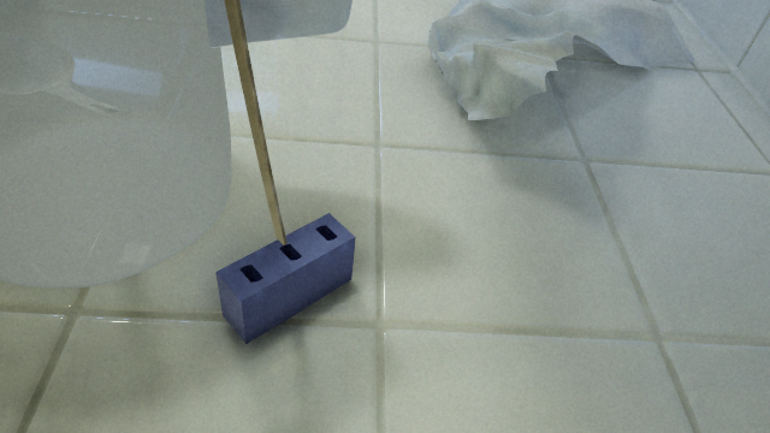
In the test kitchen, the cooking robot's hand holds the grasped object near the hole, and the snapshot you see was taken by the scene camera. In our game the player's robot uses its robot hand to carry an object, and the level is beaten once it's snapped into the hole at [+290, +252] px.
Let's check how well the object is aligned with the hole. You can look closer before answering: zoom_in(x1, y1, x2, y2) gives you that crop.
zoom_in(210, 170, 370, 330)
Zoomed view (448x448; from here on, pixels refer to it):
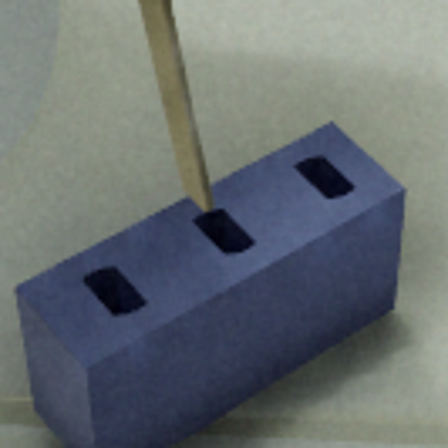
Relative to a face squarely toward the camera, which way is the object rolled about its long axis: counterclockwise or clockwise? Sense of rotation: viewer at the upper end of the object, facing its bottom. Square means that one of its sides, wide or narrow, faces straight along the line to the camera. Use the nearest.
Counterclockwise
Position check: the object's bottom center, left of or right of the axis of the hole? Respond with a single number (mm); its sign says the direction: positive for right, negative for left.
-3.0
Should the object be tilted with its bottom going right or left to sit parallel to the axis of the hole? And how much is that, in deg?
Left, 5 degrees
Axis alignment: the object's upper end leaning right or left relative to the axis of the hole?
Left
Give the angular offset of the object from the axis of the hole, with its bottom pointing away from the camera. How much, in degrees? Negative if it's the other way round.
4
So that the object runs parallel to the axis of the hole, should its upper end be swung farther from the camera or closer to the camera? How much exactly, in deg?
Farther, 4 degrees
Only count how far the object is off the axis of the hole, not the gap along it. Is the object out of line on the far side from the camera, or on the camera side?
On the camera side, 5.6 mm.
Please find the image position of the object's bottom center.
(198, 199)
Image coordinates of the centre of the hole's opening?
(224, 231)
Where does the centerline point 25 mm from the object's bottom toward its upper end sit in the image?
(173, 55)
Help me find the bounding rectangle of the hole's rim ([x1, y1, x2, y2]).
[193, 209, 255, 254]
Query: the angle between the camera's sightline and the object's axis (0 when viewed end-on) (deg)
39 degrees
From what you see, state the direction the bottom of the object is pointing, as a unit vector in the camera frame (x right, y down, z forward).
[-0.03, 0.66, 0.75]
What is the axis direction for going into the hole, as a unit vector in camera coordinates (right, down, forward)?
[-0.10, 0.71, 0.70]
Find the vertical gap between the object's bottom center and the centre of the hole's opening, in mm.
12.2 mm
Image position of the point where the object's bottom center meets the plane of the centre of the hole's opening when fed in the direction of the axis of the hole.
(201, 265)
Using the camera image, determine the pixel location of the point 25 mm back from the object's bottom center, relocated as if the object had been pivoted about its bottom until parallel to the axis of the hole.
(193, 44)
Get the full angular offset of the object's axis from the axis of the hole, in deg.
6 degrees
